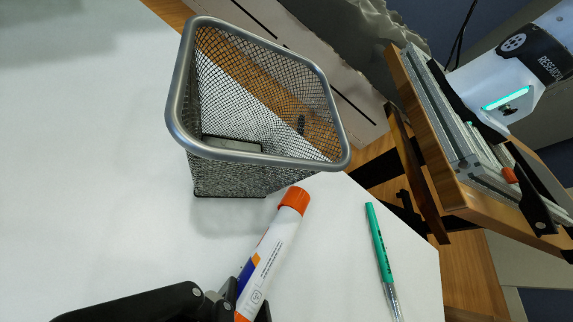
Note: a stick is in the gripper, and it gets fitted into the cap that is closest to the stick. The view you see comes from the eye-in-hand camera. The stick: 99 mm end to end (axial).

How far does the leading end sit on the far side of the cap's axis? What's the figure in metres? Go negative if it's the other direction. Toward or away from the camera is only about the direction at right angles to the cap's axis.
-0.001
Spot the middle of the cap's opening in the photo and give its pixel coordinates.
[289, 212]
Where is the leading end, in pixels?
[291, 214]
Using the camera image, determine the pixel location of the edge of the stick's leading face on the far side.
[288, 219]
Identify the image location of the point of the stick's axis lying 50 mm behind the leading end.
[263, 263]
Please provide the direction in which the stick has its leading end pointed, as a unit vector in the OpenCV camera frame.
[0.46, -0.62, 0.63]
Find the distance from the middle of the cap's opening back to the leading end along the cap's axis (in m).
0.001 m
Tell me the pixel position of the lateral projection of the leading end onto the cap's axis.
[288, 213]
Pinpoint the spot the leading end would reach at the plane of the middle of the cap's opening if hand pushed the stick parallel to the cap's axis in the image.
[291, 213]
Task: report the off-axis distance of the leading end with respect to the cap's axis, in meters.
0.002 m
